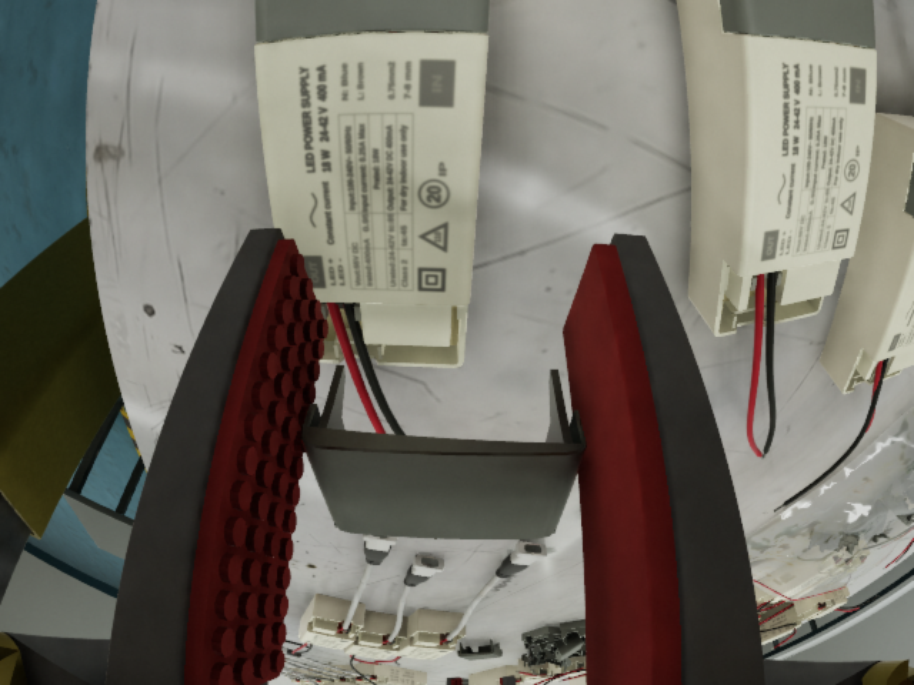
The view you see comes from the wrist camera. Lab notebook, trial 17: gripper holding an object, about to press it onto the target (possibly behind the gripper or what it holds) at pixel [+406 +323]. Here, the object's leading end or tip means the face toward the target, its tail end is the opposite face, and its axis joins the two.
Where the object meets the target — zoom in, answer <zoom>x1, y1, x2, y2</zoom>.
<zoom>290, 250, 610, 570</zoom>
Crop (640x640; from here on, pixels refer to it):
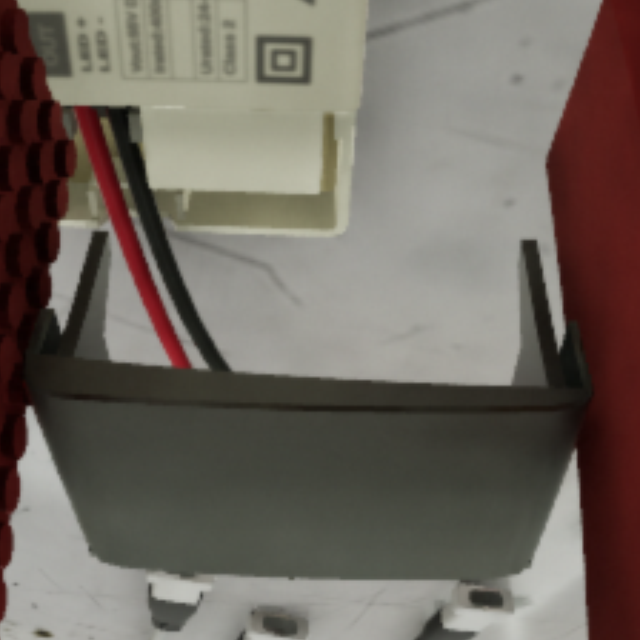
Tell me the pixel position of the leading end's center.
(314, 330)
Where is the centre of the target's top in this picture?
(232, 148)
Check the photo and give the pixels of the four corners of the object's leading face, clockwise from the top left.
(93, 230), (536, 239), (499, 408), (132, 399)
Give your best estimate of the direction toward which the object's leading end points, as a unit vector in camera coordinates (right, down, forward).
[0.02, -0.61, 0.79]
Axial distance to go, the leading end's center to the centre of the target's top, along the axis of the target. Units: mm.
26.3 mm
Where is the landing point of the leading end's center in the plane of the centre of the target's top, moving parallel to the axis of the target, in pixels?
(318, 149)
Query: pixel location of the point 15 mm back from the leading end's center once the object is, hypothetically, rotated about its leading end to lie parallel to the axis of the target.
(310, 476)
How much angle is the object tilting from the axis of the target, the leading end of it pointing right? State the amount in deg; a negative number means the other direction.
1
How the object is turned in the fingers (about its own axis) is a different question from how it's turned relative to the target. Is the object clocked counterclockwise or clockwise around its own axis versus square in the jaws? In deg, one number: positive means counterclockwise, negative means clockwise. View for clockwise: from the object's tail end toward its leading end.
0
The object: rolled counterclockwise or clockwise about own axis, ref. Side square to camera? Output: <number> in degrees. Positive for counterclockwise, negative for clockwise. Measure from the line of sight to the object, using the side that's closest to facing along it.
2
